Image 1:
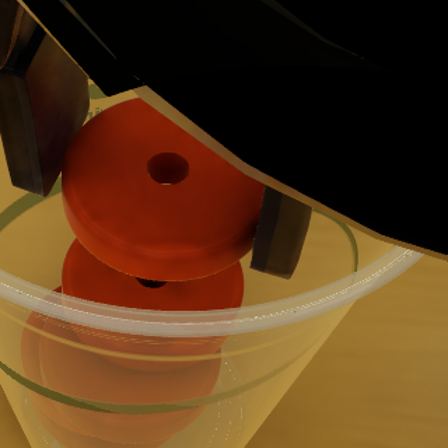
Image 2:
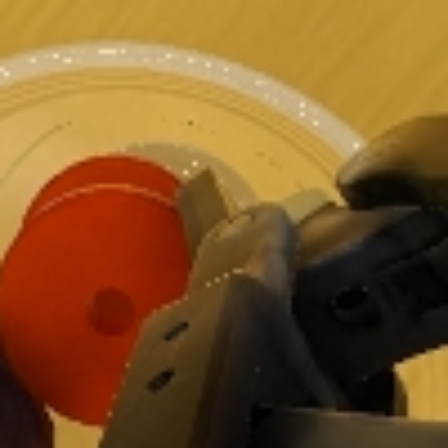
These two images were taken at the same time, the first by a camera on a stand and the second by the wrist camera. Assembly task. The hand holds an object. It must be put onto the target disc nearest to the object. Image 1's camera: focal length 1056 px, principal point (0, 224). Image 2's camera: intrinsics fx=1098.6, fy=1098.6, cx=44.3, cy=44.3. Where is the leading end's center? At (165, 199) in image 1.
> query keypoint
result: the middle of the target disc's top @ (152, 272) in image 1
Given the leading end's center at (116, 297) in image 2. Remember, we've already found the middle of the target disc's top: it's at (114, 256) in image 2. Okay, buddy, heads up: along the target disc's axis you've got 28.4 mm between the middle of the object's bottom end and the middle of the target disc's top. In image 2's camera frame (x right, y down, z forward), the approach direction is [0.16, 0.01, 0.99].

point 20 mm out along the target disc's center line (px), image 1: (159, 213)
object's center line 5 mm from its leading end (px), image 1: (166, 182)
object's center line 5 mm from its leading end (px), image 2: (113, 305)
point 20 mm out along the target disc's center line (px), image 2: (103, 278)
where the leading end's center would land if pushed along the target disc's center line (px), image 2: (129, 264)
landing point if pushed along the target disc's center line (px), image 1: (155, 286)
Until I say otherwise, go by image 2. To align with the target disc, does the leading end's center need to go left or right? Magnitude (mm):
left, 3.0 mm
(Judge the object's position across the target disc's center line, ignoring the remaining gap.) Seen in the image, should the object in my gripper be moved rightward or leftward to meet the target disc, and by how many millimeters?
Leftward, 3.0 mm
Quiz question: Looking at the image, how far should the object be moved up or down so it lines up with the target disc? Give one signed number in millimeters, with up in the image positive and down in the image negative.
+1.5 mm
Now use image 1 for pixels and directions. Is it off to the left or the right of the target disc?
right
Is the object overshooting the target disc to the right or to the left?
right
